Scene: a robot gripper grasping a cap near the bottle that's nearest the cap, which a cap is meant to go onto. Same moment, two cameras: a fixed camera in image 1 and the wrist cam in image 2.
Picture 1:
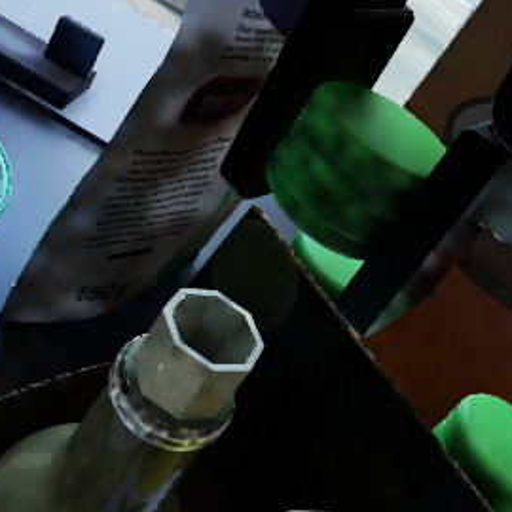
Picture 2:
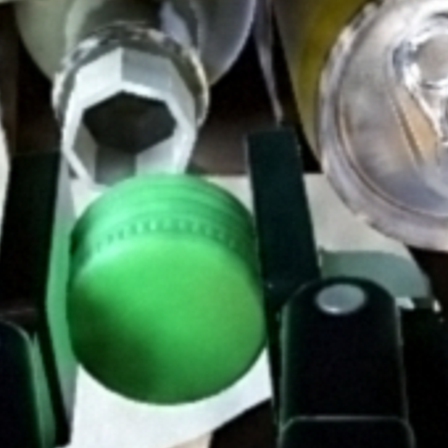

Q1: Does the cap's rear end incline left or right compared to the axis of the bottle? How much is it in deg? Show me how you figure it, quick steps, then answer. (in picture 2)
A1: Leading end at [166, 254]
10 mm back along its center line: [167, 295]
If it were straight, that would be at [166, 295]
The difference has a component of 0.3 px right
At about 8.07 px/mm, that's 0.3 / 8.07 = 0.0 mm
Its rear end leans asin(0.0 / 10) = 0° that way
Answer: 0°
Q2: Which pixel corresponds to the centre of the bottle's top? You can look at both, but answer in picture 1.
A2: [215, 327]
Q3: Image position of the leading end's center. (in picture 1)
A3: [331, 210]
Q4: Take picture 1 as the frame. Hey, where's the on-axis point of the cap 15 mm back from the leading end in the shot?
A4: [382, 138]
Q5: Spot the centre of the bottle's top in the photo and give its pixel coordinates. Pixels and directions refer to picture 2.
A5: [128, 141]
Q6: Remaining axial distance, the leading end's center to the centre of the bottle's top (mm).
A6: 35.0 mm
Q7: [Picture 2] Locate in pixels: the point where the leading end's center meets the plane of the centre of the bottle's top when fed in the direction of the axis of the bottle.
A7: [163, 140]
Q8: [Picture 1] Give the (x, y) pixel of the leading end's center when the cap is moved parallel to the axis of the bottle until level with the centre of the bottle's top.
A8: [231, 350]
